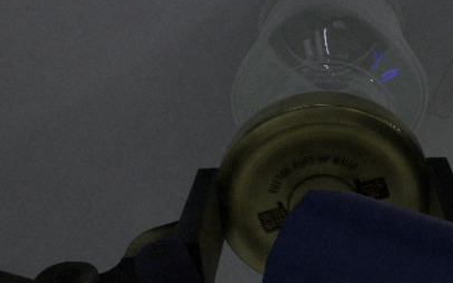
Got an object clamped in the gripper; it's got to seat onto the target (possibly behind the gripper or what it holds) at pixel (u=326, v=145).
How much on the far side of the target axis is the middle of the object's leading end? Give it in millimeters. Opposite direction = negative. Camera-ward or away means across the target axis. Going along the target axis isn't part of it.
-9.4

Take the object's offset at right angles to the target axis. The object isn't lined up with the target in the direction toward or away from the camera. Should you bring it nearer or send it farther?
Farther

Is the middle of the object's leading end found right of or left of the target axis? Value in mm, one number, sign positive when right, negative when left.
-0.6

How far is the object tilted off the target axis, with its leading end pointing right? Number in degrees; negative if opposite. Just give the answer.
-1

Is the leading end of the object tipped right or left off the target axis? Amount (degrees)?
left, 1°

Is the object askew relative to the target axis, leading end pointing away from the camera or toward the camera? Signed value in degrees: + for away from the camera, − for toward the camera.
+1
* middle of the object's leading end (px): (324,185)
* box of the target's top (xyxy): [254, 79, 399, 206]
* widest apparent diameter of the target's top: 146 px
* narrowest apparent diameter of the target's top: 127 px
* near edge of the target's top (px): (328,77)
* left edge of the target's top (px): (252,144)
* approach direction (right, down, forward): [-0.01, -0.41, 0.91]
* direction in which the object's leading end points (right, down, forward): [-0.03, -0.39, 0.92]
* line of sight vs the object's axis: 32°
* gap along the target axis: 42.1 mm
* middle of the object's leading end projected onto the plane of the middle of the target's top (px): (325,124)
